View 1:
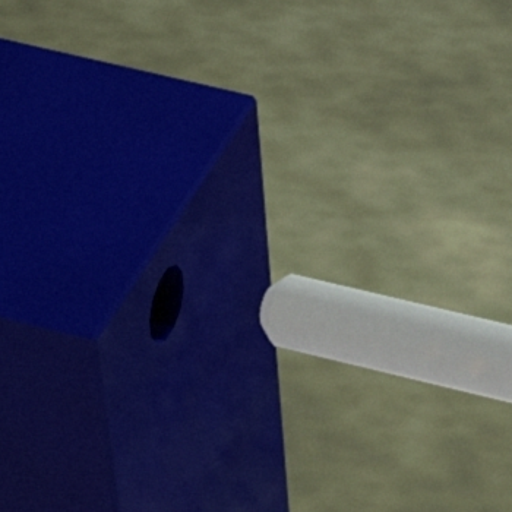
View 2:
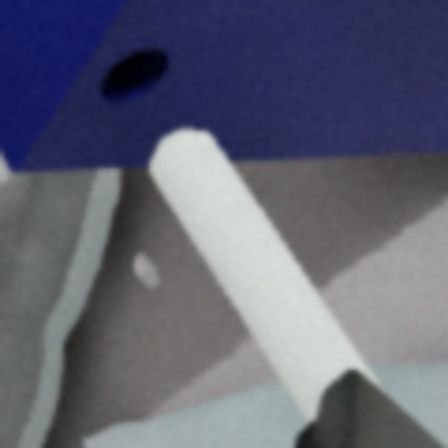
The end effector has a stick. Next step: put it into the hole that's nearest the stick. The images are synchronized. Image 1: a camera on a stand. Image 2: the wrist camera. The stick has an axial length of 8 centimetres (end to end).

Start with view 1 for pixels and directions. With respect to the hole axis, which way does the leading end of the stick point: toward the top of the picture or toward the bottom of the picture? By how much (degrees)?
0°
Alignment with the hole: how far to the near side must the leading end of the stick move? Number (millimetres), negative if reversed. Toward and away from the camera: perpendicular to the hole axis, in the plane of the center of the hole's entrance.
-0.7
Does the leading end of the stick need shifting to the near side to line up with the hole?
no
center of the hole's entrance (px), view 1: (166, 304)
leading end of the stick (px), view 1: (268, 306)
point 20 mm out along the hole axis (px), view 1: (360, 351)
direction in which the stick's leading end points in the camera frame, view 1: [-0.94, -0.24, 0.26]
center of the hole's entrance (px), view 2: (134, 76)
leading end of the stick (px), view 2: (173, 143)
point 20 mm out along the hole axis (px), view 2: (233, 223)
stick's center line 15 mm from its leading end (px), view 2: (250, 260)
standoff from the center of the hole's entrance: 10.3 mm
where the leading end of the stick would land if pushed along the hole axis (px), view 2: (124, 69)
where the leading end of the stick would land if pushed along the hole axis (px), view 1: (169, 282)
